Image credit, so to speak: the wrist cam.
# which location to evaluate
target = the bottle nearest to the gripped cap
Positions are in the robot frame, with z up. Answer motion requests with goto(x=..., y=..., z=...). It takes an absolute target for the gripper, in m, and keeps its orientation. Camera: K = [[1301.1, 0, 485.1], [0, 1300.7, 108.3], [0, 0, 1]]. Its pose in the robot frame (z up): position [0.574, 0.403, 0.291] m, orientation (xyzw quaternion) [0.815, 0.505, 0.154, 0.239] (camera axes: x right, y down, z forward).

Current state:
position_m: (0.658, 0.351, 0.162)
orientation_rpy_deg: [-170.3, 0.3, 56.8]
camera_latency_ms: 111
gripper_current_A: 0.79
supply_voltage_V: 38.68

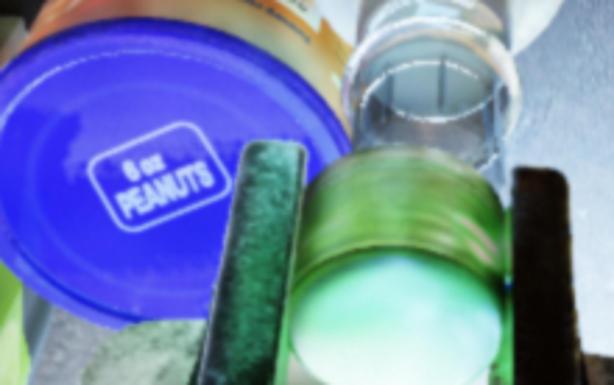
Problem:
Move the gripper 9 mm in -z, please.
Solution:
goto(x=0.658, y=0.351, z=0.153)
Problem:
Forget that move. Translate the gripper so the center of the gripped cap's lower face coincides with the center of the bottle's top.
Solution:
goto(x=0.659, y=0.354, z=0.151)
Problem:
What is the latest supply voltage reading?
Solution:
38.68 V
